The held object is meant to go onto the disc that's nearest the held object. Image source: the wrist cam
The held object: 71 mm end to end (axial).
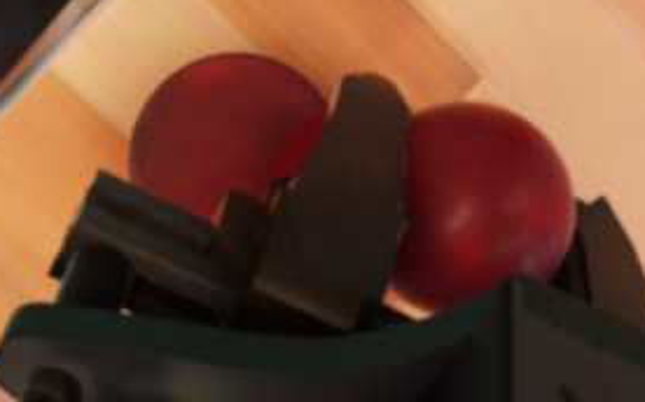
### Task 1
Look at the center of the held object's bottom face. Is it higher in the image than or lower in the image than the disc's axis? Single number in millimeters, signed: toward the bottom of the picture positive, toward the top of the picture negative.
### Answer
8.3

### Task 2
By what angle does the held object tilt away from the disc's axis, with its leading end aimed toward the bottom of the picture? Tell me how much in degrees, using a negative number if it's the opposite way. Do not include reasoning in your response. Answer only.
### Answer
0

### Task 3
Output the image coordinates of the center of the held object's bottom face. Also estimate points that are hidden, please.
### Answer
(363, 207)

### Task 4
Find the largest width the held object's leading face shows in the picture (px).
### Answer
210 px

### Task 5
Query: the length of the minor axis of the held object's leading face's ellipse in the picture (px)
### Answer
201 px

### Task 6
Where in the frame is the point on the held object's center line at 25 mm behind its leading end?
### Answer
(403, 208)

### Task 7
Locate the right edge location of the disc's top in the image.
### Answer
(348, 162)

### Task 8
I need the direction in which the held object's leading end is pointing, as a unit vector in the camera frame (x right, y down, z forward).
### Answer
[-0.23, -0.02, 0.97]

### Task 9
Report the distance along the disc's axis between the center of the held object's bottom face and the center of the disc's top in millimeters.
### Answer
Can't tell exactly from nearly end-on: probably 0 to 18 mm. A side view would help.

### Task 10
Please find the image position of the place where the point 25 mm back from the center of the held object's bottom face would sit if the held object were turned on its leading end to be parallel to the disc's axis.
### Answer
(403, 209)
